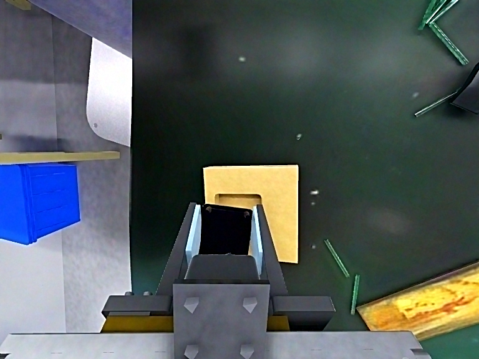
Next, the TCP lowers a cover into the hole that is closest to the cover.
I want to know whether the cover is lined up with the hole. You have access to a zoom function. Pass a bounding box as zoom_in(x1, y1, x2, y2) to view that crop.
zoom_in(200, 160, 310, 270)
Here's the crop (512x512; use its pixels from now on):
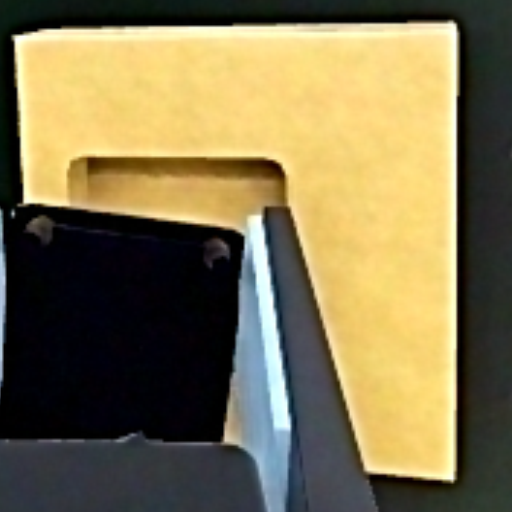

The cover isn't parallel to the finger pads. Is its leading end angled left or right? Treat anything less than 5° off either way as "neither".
neither

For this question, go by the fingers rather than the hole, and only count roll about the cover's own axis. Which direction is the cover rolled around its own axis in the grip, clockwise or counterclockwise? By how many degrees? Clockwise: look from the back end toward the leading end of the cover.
Clockwise, 6°

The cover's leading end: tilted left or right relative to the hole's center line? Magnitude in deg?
Left, 16°

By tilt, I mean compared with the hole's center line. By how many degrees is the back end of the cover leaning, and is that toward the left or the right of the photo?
16°, toward the right.

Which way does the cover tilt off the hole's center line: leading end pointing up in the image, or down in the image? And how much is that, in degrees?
Down, 10°

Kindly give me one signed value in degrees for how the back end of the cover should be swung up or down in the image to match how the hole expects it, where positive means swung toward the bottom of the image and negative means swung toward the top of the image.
+10°

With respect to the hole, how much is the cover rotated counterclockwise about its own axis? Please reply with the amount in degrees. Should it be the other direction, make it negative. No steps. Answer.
-9

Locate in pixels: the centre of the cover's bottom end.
x=114, y=346

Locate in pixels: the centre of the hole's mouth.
x=177, y=277

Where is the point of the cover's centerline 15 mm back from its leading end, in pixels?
x=110, y=372

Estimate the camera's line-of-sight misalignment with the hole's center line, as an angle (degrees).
25°

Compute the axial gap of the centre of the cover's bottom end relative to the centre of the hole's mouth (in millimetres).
26.1 mm

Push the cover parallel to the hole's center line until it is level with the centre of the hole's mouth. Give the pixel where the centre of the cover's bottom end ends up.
x=157, y=290

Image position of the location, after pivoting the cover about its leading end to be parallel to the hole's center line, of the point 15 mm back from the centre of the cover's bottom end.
x=81, y=387
